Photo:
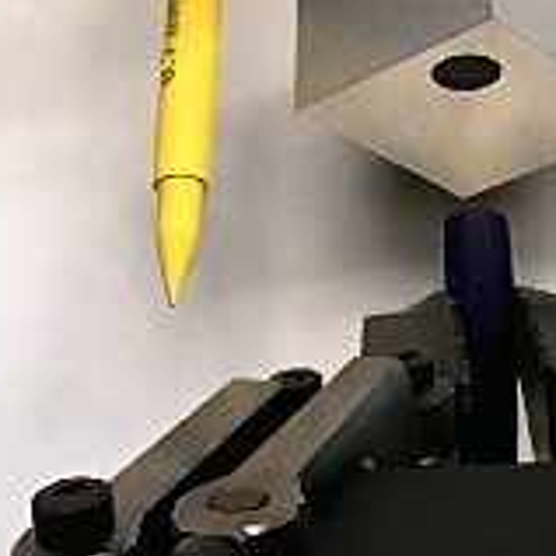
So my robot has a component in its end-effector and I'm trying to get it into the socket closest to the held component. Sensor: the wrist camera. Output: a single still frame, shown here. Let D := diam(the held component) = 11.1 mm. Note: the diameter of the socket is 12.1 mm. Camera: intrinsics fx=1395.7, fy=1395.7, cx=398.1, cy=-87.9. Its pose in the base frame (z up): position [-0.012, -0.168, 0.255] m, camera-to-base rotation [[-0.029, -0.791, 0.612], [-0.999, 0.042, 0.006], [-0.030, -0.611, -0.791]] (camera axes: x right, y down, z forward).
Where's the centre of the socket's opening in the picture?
(466, 73)
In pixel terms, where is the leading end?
(474, 219)
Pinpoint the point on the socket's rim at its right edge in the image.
(502, 70)
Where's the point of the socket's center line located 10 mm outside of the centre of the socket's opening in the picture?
(470, 125)
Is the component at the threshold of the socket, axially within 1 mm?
No
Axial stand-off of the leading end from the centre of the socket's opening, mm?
25.5 mm
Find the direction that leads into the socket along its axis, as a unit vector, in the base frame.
[1.00, 0.00, 0.00]
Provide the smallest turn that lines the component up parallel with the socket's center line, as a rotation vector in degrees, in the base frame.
[0, 8, 0]
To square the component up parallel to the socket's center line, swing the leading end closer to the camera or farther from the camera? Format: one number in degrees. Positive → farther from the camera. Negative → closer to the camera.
8
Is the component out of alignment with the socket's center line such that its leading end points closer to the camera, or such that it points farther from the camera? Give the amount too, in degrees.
8° closer
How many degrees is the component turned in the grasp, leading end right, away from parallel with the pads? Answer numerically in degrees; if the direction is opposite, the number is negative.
1
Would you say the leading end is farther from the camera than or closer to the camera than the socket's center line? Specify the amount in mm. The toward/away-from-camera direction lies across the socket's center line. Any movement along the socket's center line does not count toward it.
3.1 mm farther
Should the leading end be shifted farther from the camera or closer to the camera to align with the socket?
Closer
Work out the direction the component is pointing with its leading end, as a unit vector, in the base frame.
[0.99, 0.00, 0.15]
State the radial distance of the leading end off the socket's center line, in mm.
3.1
